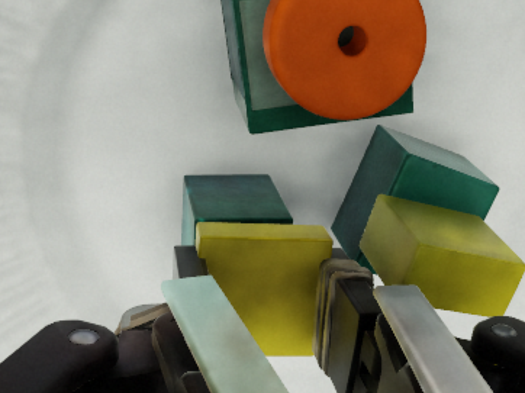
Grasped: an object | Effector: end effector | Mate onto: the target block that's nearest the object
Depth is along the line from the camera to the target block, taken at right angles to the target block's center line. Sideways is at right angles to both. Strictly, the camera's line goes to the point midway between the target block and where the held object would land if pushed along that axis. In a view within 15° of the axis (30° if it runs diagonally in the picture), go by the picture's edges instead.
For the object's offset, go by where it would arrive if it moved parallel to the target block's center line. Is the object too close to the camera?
Yes.

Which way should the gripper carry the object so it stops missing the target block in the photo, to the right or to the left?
It should carry it to the left.

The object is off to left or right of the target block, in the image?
Right

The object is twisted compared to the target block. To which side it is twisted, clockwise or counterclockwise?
Clockwise

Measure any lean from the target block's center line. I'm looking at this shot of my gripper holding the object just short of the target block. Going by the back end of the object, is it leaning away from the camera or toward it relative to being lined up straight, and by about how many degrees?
Toward the camera, 5°

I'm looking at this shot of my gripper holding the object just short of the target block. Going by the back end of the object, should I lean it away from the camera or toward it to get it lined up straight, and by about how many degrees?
Away from the camera, 5°

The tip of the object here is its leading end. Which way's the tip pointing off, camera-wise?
Away from the camera.
